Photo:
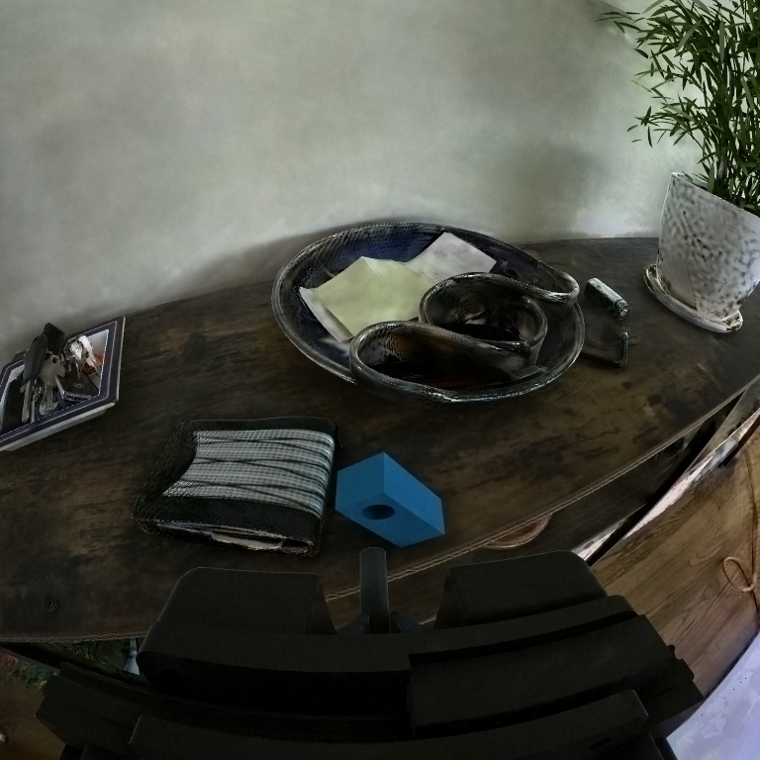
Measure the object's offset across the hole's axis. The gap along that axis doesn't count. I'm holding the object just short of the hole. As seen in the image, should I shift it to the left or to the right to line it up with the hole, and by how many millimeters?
To the right, 2 mm
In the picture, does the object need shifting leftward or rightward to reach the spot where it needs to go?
It needs shifting rightward.
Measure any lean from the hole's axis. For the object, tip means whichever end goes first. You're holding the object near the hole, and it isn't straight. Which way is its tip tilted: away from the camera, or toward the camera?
toward
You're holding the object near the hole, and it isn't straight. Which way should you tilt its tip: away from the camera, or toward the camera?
away
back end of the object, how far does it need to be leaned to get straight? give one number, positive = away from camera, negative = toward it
-3°
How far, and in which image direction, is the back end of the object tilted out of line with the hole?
2° to the right
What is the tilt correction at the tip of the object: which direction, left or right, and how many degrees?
Right, 2°
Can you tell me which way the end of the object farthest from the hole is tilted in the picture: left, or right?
Right
